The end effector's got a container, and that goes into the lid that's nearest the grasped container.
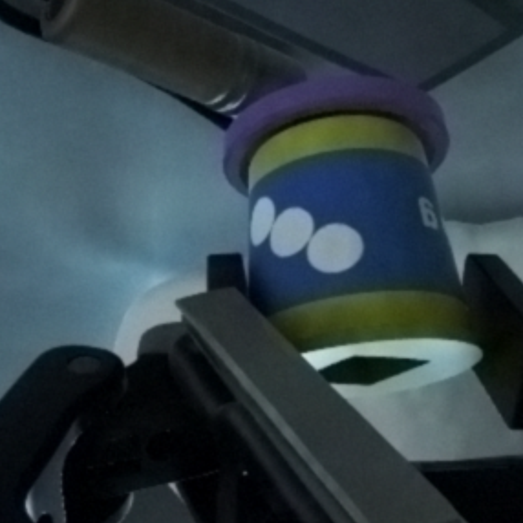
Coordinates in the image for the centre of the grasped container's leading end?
[335, 159]
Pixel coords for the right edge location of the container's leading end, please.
[422, 147]
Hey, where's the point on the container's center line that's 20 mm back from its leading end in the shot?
[346, 244]
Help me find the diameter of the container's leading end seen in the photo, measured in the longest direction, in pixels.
175
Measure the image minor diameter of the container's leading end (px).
81
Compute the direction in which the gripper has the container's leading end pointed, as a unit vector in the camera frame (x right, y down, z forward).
[-0.05, -0.91, 0.41]
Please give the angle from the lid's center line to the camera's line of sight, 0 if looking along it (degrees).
61
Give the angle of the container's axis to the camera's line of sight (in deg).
62
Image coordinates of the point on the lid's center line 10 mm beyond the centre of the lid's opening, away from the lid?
[342, 203]
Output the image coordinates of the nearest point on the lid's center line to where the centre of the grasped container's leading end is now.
[338, 171]
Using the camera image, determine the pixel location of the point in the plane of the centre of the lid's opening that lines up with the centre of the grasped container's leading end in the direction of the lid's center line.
[334, 150]
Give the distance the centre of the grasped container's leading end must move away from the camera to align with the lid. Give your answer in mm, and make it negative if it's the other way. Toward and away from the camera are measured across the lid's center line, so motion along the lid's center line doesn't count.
5.7
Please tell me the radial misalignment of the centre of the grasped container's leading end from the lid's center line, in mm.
5.7
